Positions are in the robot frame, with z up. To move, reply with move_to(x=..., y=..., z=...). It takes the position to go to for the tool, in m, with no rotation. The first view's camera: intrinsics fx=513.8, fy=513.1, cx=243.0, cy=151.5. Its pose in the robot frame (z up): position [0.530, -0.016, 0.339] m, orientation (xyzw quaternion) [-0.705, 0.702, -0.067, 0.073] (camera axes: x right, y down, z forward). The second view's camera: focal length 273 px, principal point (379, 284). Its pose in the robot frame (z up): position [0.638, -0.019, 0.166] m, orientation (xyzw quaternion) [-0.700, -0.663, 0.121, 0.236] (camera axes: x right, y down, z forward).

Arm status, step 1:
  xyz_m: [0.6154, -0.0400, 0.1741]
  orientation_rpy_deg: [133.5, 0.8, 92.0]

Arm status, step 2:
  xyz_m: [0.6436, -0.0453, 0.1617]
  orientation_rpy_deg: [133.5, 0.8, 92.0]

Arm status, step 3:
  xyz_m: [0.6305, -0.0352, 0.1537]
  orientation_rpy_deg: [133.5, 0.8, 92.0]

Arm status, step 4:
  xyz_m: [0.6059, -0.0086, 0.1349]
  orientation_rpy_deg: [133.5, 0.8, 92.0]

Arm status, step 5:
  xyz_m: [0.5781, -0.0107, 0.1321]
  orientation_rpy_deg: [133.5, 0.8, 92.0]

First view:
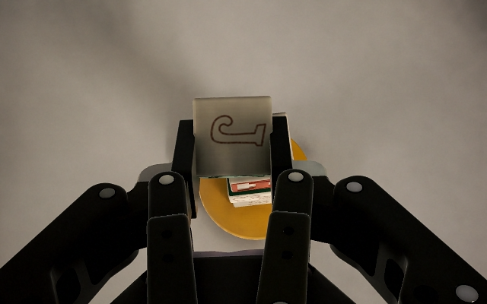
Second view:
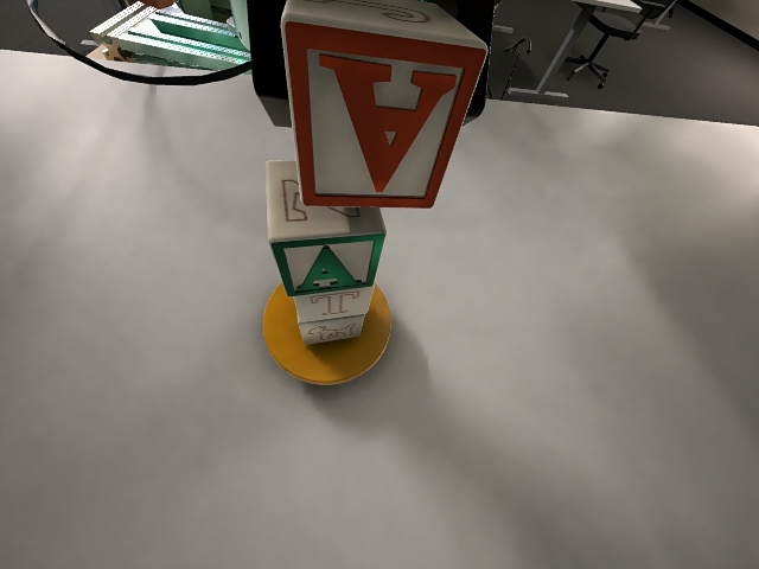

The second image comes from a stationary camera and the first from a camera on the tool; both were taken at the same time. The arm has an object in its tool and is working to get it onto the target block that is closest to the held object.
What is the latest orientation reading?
[133.5, 0.8, 92.0]
